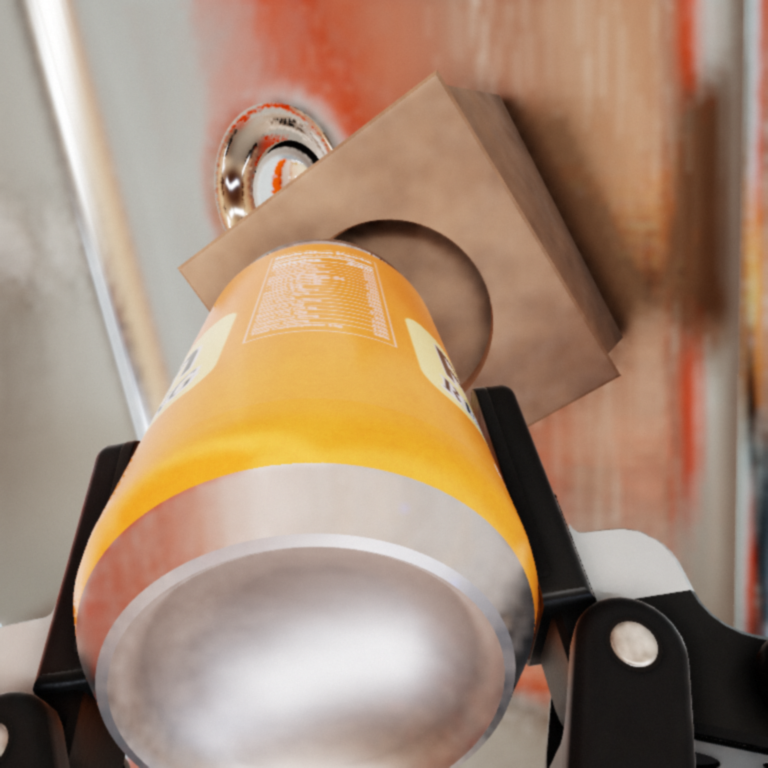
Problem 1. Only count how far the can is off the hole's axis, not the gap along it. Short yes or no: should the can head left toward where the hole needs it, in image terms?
No
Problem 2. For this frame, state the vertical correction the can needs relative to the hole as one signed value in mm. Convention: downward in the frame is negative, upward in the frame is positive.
+2.1 mm
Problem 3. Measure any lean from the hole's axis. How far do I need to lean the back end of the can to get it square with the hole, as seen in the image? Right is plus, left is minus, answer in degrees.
-11.3°
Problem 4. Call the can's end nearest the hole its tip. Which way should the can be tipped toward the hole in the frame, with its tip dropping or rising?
dropping
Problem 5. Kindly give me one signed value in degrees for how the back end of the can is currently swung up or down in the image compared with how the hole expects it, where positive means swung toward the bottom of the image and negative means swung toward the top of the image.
+9.1°
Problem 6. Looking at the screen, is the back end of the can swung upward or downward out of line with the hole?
downward
